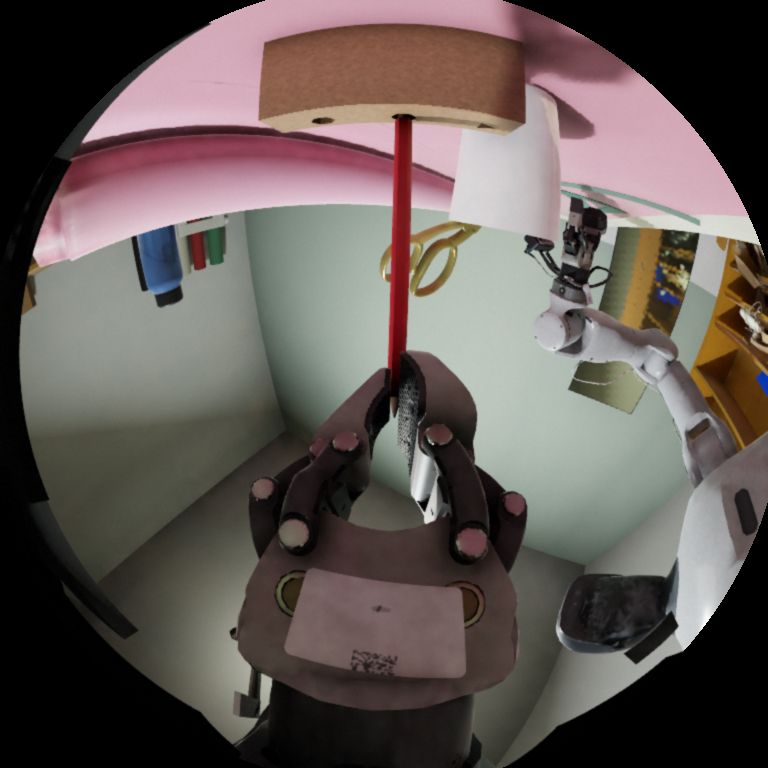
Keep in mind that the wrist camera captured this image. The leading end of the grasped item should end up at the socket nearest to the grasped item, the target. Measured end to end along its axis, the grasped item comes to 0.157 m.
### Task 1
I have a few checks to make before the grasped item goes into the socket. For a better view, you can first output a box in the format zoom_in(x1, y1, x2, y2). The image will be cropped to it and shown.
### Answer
zoom_in(360, 100, 460, 200)
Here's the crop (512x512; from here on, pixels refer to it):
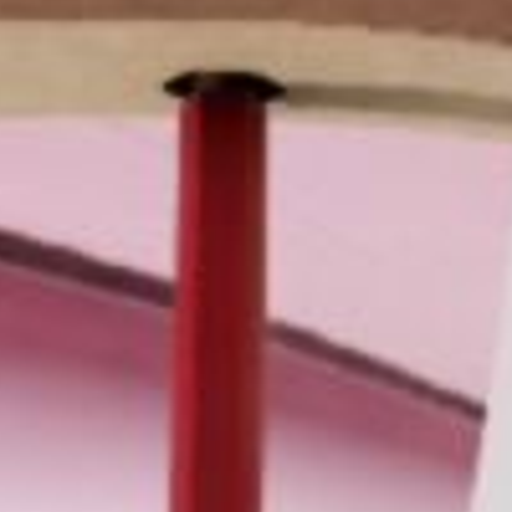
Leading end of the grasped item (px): (223, 108)
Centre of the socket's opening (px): (225, 88)
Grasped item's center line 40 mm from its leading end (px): (217, 433)
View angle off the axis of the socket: 71°
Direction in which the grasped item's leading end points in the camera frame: [0.03, -0.95, -0.31]
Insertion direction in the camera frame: [0.02, -0.81, -0.59]
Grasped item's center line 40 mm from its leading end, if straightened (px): (212, 461)
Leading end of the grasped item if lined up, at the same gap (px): (224, 104)
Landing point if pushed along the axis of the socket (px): (223, 93)
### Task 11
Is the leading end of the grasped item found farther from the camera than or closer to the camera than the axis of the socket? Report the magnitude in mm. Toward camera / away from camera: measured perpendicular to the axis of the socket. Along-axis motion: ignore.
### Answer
Farther, 1.6 mm
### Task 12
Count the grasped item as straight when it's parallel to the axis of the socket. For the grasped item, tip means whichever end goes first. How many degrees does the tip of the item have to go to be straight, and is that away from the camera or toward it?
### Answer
18°, toward the camera
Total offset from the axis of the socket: 1.6 mm
